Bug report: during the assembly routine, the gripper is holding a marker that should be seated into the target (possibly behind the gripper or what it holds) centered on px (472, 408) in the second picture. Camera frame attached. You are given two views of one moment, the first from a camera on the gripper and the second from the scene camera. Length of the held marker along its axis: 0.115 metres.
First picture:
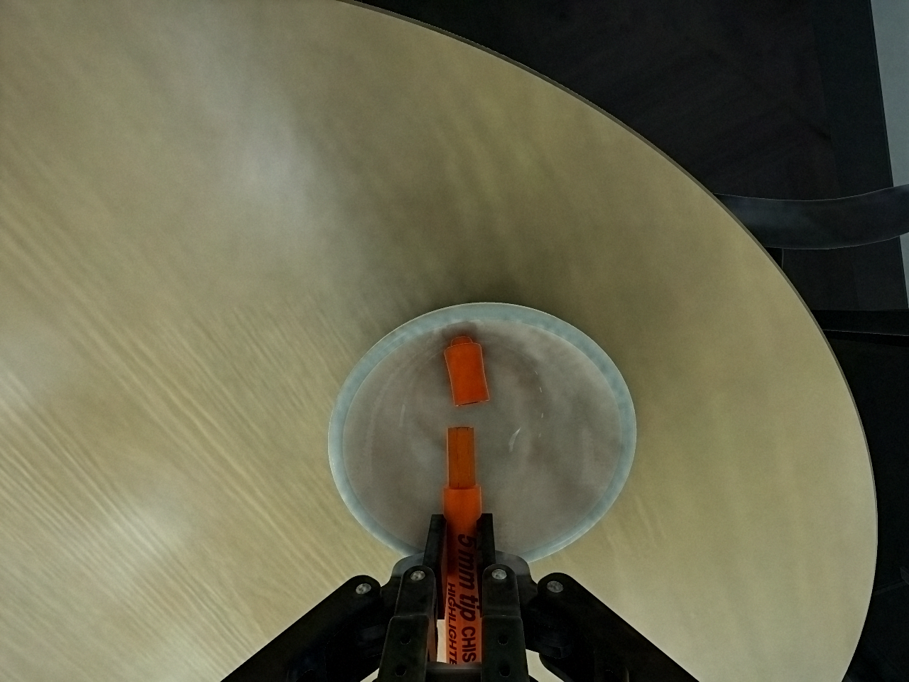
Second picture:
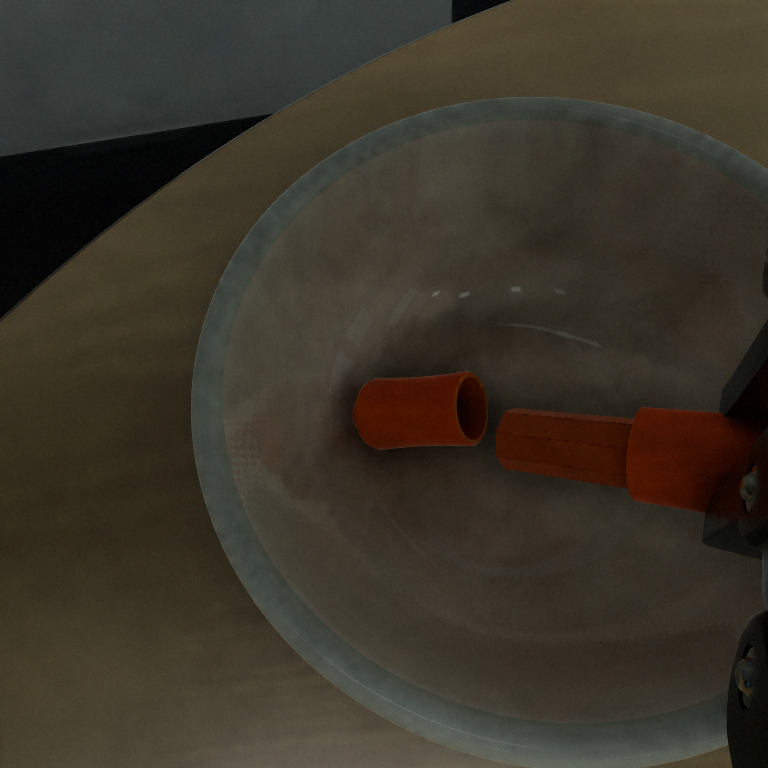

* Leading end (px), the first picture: (459, 427)
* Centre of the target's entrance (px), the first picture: (472, 402)
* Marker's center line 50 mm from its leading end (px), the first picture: (462, 538)
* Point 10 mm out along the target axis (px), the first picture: (475, 423)
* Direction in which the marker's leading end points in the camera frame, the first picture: [-0.03, -0.98, 0.19]
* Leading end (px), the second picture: (509, 438)
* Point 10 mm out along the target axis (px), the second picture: (511, 405)
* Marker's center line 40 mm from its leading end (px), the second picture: (718, 463)
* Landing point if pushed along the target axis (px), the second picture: (466, 439)
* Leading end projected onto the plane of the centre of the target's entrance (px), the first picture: (456, 405)
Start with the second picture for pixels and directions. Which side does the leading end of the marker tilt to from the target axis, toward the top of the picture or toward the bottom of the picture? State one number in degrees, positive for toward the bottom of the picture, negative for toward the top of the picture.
-8
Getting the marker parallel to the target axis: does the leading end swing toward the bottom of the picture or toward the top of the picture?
Down
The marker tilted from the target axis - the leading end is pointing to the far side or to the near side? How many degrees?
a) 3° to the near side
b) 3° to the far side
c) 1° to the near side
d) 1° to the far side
b
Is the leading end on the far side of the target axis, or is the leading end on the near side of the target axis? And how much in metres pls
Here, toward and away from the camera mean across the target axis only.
Near side, 0.003 m
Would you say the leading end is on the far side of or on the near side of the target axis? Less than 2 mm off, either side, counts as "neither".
Near side
